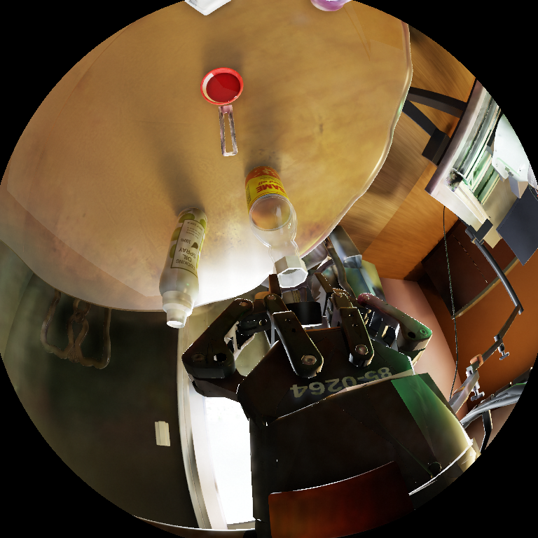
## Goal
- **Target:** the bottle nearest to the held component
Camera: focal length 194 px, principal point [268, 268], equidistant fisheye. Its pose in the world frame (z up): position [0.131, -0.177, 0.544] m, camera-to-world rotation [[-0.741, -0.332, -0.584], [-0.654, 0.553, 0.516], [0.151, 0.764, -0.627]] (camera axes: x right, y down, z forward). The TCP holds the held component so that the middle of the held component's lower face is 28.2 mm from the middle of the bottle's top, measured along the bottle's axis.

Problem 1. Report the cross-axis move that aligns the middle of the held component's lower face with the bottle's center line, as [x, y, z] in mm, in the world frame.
[-0.9, 0.1, 0.0]
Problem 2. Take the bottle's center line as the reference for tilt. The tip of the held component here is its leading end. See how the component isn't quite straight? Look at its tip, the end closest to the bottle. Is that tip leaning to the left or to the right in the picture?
Right
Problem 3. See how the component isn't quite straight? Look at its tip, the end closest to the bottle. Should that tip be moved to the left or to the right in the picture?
Left
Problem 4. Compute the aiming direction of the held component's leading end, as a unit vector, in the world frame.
[0.15, -0.29, -0.94]
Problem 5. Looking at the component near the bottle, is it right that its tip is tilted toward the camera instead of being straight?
Yes
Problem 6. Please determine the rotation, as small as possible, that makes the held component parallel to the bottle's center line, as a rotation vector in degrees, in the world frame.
[17, 9, 0]
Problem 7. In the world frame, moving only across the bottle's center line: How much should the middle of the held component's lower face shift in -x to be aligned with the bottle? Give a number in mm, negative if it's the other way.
0.9
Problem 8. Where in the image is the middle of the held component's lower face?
[298, 305]
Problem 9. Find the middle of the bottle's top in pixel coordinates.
[291, 278]
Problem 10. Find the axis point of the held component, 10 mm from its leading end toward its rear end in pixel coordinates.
[299, 317]
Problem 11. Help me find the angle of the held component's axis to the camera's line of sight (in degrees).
81°
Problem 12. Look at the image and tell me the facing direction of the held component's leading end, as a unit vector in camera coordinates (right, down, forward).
[-0.06, -0.93, 0.35]
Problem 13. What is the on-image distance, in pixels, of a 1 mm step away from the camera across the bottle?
0.6
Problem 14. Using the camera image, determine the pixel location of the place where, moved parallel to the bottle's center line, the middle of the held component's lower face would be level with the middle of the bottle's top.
[291, 277]
